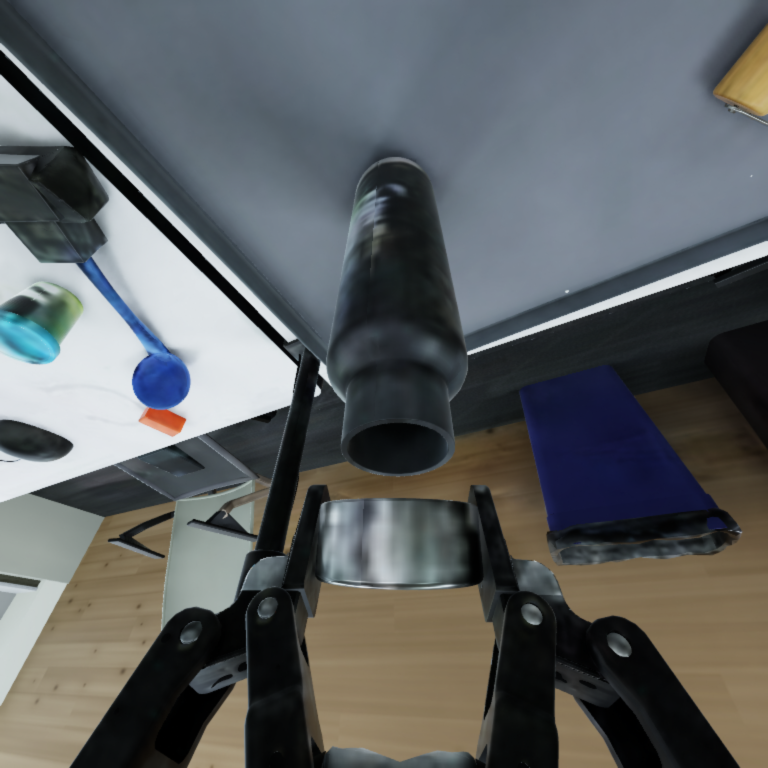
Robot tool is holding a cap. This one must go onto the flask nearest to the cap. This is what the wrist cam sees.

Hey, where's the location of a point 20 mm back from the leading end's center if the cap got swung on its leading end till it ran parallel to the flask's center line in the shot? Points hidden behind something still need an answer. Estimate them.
[399, 566]
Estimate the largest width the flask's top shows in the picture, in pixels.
115 px
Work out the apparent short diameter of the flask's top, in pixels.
58 px
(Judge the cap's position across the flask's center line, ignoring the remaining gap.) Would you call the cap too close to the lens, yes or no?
Yes
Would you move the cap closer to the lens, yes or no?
No
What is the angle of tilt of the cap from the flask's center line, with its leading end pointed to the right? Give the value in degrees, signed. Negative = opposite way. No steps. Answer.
0.8
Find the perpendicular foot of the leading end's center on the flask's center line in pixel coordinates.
[398, 509]
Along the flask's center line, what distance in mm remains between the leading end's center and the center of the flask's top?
24.5 mm
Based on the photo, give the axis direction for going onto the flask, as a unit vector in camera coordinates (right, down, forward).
[0.01, -0.76, 0.65]
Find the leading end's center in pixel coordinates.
[398, 505]
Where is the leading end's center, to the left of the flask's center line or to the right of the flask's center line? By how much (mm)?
left, 0.1 mm
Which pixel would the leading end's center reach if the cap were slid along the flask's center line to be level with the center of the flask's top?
[397, 447]
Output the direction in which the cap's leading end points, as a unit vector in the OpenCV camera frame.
[0.01, -0.91, 0.41]
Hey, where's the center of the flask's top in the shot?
[397, 451]
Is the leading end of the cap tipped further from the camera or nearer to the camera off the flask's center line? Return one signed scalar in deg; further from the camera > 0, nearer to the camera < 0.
-16.3
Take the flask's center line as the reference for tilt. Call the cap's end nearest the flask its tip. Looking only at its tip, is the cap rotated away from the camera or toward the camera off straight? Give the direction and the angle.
Toward the camera, 16.3°
